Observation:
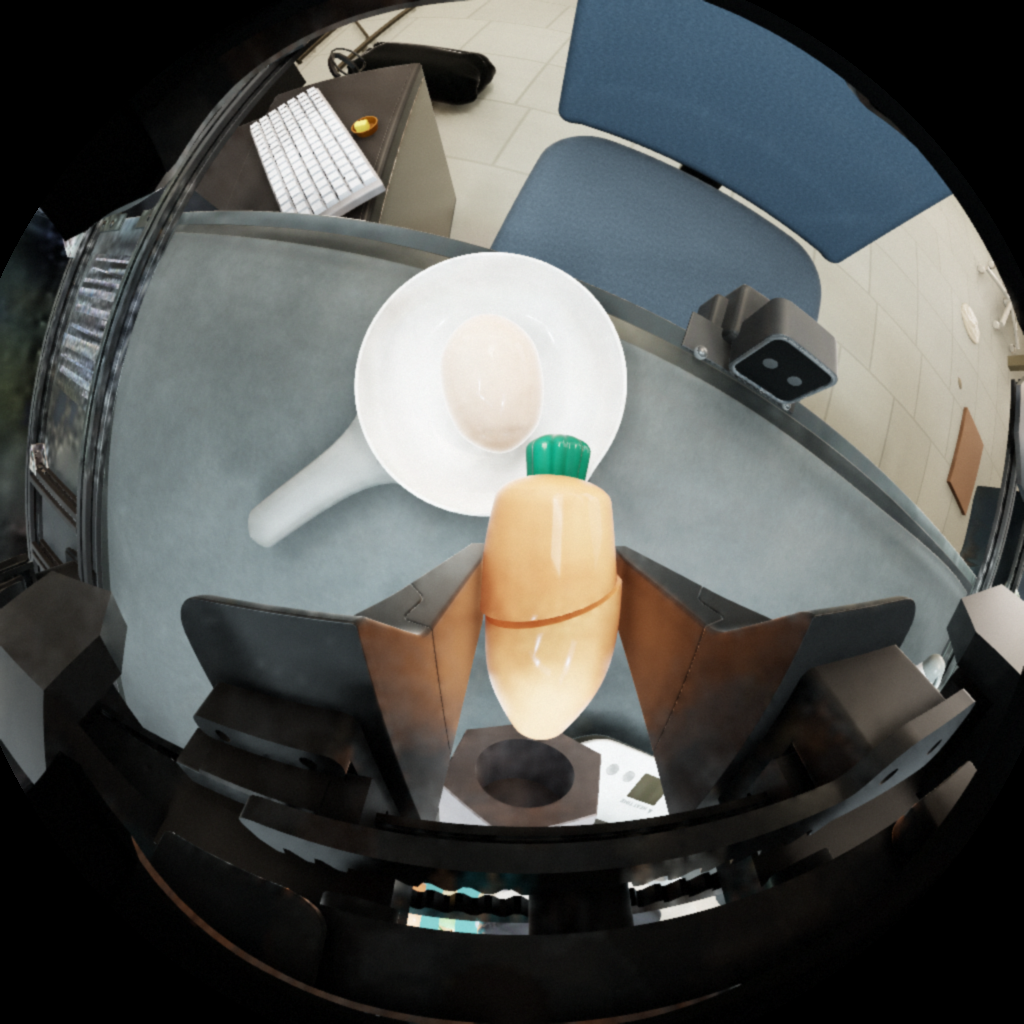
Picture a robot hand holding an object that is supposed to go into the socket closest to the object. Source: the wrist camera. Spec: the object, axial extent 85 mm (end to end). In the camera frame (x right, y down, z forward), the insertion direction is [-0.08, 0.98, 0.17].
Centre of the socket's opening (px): x=525, y=770
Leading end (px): x=537, y=736
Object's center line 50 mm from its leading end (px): x=554, y=567
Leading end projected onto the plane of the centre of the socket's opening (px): x=525, y=805
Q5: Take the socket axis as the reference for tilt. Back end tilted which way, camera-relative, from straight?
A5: Away from the camera.
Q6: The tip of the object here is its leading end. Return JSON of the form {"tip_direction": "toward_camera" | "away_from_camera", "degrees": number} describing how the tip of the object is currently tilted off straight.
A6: {"tip_direction": "toward_camera", "degrees": 11.7}
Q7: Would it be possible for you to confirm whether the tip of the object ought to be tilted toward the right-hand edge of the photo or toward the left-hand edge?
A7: It ought to be tilted toward the left-hand edge.
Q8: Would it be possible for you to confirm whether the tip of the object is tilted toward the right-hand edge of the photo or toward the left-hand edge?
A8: It is tilted toward the right-hand edge.
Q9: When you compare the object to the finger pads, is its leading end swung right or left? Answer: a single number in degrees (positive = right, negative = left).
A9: -2.9
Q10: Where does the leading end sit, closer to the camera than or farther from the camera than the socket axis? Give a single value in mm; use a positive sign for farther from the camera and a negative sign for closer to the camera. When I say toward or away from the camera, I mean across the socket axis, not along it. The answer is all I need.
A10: -17.2
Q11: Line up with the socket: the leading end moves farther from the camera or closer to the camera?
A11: Farther
